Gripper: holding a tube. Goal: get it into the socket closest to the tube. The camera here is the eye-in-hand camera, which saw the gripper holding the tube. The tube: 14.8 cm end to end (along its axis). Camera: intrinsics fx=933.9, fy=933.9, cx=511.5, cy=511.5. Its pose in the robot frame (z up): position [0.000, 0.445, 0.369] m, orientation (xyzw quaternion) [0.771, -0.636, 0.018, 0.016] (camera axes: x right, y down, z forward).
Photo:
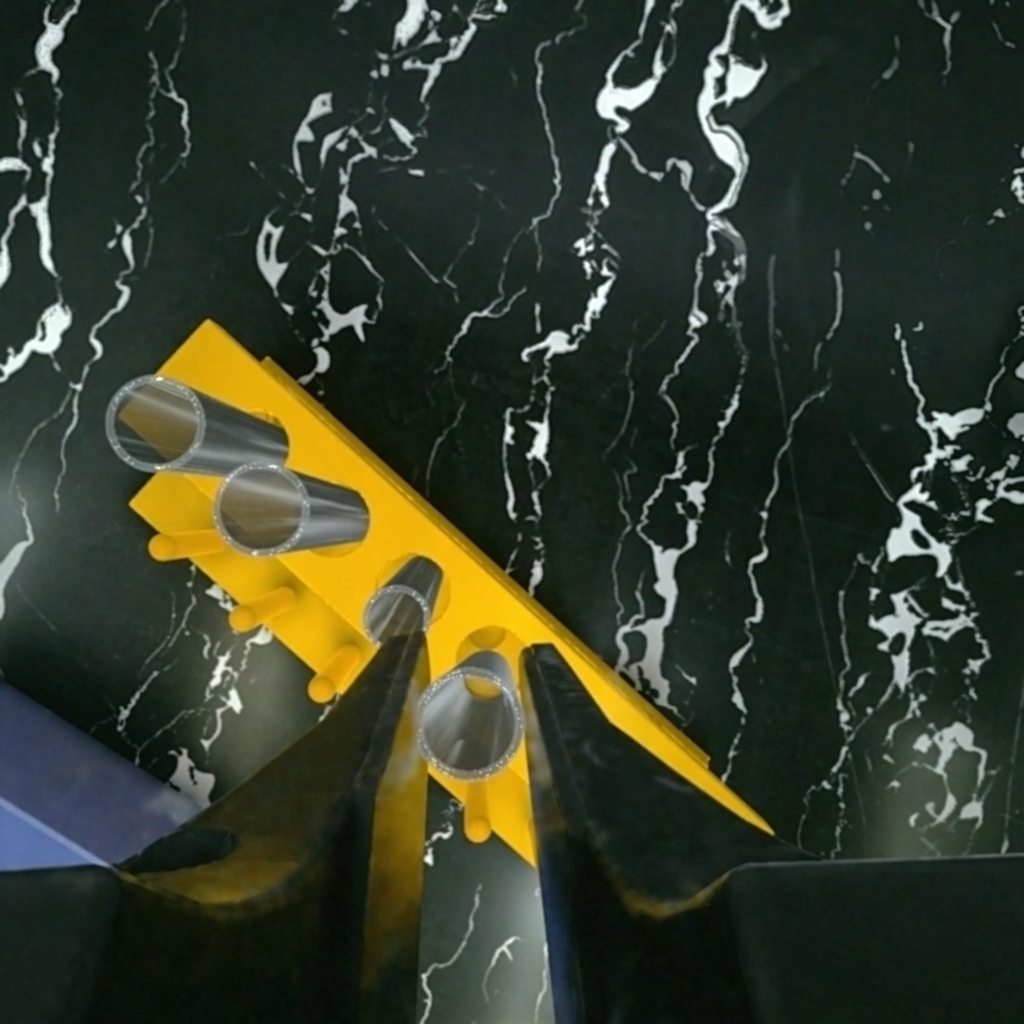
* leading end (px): (486, 675)
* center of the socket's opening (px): (492, 663)
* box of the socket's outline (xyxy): [454, 626, 529, 700]
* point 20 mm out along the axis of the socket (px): (494, 675)
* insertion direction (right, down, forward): [-0.05, 0.00, 1.00]
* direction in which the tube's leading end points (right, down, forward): [-0.01, 0.13, 0.99]

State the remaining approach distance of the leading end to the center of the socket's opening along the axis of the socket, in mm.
Unclear from nearly end-on: roughly 0 to 25 mm. A side view would settle it.
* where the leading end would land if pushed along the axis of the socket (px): (486, 674)
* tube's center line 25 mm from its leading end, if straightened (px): (488, 691)

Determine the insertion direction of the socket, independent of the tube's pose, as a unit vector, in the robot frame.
[0.00, 0.00, -1.00]

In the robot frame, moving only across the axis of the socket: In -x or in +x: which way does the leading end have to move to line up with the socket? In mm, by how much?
3.4 mm +x

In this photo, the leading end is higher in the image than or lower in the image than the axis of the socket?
lower

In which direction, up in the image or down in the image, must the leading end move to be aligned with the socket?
up

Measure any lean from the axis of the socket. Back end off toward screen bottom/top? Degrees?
Toward screen top, 7°

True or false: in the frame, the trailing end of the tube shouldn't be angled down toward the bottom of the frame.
False

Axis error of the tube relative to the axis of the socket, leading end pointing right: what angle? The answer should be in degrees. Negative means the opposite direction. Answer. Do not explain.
2

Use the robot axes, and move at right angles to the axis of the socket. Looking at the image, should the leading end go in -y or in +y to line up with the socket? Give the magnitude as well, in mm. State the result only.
1.1 mm -y

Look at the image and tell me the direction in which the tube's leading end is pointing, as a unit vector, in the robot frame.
[-0.12, -0.06, -0.99]
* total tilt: 8 degrees
